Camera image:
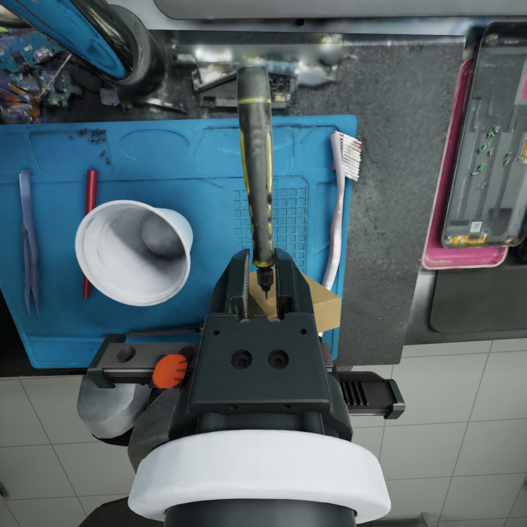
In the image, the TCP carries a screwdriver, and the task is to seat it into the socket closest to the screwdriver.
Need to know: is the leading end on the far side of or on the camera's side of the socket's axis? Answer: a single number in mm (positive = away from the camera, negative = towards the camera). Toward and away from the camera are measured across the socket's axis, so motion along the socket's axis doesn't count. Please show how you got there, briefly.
Leading end at (266, 298), socket at (278, 301)
Gap along the axis ≈ 2.6 mm
Pushed straight in, it lands at (266, 302)
Its miss has a component of 0.3 px towards the camera
Scale that way ≈ 0.72 px/mm
Offset = 0.3 / 0.72 = 0.4 mm
Final answer: -0.4
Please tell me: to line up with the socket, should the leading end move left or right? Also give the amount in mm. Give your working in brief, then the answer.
Leading end at (266, 298), socket at (278, 301)
Gap along the axis ≈ 2.6 mm
Pushed straight in, it lands at (266, 302)
Its miss has a component of 11.5 px left
Scale that way ≈ 1.5 px/mm
Offset = 11.5 / 1.5 = 7.7 mm
Final answer: Right, 7.7 mm
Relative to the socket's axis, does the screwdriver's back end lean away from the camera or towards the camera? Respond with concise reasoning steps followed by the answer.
If it were straight, the screwdriver would be seen about 62° from end-on
It's seen about 56° from end-on
Its back end leans 62 - 56 = 6° towards the camera, so its leading end points away from the camera
Final answer: Towards
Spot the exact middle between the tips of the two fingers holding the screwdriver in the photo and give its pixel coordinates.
(264, 250)
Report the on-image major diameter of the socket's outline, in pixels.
23 px
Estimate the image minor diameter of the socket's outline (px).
11 px
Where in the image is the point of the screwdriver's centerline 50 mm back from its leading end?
(262, 226)
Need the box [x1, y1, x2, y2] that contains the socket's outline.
[266, 296, 289, 307]
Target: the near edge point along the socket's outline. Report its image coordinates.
(278, 307)
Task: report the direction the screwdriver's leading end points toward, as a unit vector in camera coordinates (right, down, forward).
[0.06, 0.90, 0.44]
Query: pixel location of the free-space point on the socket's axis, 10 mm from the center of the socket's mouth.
(277, 288)
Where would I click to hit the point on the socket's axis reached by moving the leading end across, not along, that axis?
(278, 298)
